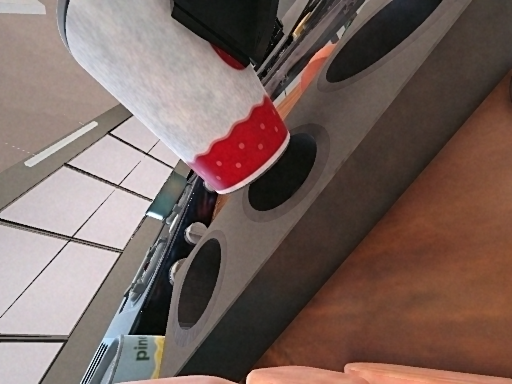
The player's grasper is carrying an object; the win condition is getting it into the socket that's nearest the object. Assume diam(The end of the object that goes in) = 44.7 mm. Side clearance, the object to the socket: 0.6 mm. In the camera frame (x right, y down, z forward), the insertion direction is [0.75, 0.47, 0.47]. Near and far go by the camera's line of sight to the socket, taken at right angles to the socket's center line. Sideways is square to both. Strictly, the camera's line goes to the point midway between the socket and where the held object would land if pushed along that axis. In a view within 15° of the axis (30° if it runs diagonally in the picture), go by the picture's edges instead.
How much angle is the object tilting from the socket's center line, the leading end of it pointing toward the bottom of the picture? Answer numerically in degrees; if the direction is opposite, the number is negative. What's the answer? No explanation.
14
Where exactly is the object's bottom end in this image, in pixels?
[250, 161]
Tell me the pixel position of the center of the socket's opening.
[276, 170]
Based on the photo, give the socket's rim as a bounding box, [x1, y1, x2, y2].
[248, 133, 316, 211]
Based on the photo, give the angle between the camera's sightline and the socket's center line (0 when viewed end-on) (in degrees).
60
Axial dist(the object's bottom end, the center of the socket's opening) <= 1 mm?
no
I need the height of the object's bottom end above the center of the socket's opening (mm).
13.5
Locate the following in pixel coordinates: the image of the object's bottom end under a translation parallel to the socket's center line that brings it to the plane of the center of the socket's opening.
[270, 176]
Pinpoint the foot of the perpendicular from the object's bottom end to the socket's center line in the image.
[257, 155]
